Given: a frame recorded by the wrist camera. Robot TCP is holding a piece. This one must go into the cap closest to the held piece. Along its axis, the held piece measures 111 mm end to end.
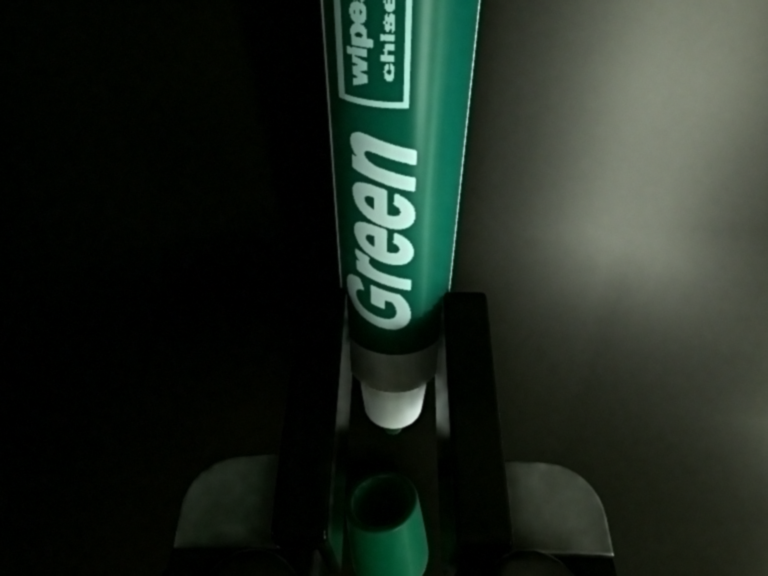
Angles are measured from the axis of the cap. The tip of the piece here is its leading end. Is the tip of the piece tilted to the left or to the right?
The tip is tilted to the left.
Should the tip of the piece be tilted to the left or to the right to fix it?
The tip should be tilted to the right.
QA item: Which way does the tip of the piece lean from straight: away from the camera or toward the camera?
The tip leans 8° away from the camera.
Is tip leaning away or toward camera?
away
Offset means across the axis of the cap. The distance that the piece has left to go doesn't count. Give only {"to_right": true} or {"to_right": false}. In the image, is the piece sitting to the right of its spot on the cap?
{"to_right": true}
